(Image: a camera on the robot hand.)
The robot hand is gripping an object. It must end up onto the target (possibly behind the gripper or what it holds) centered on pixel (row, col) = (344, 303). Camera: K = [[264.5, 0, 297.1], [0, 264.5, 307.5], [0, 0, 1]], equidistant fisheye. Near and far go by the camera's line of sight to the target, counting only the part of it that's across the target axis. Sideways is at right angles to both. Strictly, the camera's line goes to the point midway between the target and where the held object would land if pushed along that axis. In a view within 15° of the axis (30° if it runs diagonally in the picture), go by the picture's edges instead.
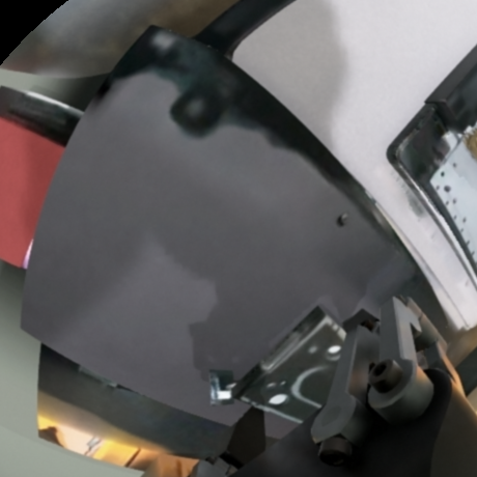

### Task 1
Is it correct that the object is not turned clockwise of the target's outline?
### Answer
No

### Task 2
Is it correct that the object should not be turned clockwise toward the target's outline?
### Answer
Yes

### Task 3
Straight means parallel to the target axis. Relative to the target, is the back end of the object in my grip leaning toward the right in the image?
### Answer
Yes

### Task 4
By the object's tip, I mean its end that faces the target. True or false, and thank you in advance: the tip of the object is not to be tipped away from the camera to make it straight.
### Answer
True

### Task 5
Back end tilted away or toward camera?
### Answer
toward

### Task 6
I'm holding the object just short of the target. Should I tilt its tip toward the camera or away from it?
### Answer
Toward the camera.

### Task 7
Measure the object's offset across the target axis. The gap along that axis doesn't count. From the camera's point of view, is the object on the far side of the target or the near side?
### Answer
The far side

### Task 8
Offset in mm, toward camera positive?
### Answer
-31.5 mm
